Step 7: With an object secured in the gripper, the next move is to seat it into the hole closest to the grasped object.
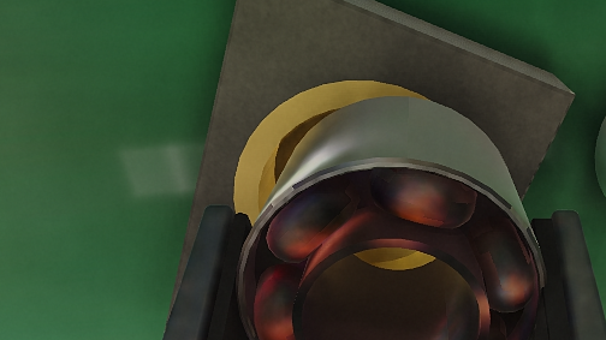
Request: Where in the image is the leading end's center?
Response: (397, 211)
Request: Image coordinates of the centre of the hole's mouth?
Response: (364, 210)
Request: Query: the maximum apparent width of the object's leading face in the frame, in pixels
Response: 233
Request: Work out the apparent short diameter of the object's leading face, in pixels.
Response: 210
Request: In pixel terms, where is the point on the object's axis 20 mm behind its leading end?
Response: (394, 263)
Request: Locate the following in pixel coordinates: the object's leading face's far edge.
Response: (386, 306)
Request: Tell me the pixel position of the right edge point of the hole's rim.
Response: (467, 221)
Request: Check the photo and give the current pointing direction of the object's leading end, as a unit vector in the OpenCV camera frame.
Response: [-0.02, -0.48, 0.88]
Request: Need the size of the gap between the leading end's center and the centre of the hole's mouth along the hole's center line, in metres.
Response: 0.0144
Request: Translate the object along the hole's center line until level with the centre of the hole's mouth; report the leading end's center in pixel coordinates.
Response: (398, 183)
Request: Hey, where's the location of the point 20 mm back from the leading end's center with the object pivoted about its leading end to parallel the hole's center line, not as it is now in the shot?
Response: (395, 262)
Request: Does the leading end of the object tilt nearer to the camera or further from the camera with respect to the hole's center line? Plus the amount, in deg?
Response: 1 degree nearer
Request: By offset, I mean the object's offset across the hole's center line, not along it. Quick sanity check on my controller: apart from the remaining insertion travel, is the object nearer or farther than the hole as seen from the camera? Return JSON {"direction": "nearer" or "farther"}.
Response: {"direction": "nearer"}
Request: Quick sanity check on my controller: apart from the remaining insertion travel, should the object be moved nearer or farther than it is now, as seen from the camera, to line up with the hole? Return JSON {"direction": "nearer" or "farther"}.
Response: {"direction": "farther"}
